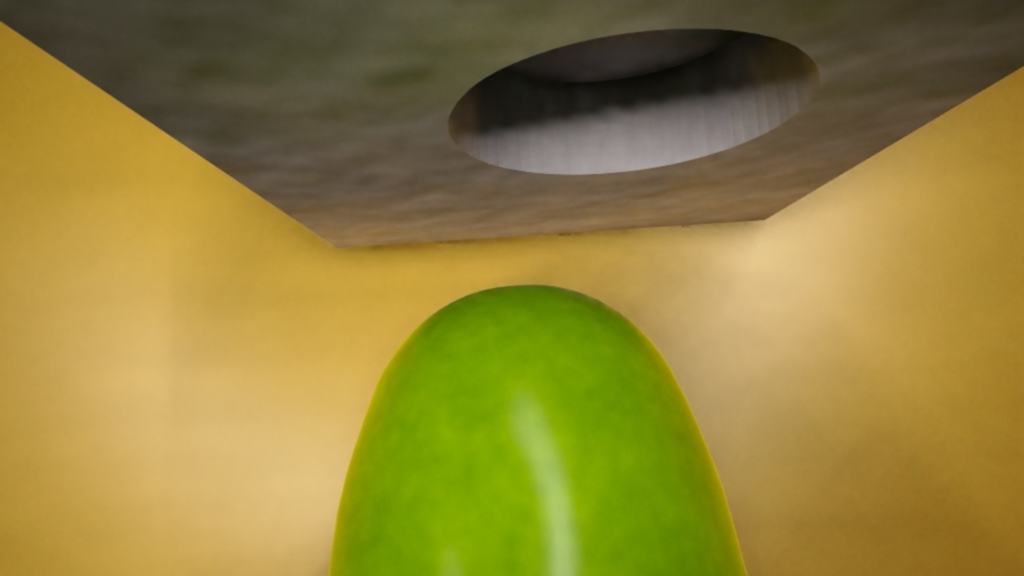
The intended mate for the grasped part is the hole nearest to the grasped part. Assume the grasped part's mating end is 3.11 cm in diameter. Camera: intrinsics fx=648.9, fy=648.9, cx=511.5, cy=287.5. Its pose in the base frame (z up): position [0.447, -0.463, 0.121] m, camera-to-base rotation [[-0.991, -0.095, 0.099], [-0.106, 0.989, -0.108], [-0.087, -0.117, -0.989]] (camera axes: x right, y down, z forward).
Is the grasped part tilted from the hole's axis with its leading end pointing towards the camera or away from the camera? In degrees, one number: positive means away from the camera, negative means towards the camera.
5

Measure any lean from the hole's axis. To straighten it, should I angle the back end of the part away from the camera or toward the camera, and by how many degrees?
Away from the camera, 5 degrees

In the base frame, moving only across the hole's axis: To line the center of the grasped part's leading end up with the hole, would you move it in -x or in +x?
-x
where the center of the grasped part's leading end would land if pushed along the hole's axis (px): (507, 138)

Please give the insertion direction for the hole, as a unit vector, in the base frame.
[0.17, -0.99, 0.00]

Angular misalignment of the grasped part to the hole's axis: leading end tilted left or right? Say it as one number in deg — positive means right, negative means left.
0

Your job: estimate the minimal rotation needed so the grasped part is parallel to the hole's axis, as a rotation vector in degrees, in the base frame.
[-5, -1, 0]
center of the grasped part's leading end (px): (518, 293)
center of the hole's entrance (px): (624, 120)
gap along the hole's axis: 16.4 mm
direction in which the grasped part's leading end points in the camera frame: [-0.06, -0.97, 0.21]

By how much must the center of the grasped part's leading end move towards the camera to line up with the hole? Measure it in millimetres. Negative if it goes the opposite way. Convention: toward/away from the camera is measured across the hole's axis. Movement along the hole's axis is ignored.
1.5

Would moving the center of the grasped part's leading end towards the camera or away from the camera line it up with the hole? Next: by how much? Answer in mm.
1.5 mm towards
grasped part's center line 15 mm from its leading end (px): (527, 445)

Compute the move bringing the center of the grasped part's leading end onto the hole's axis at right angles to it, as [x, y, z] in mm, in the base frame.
[-11.8, -2.0, 1.8]

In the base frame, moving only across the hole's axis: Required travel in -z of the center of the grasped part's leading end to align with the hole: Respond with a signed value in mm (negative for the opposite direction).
-1.8
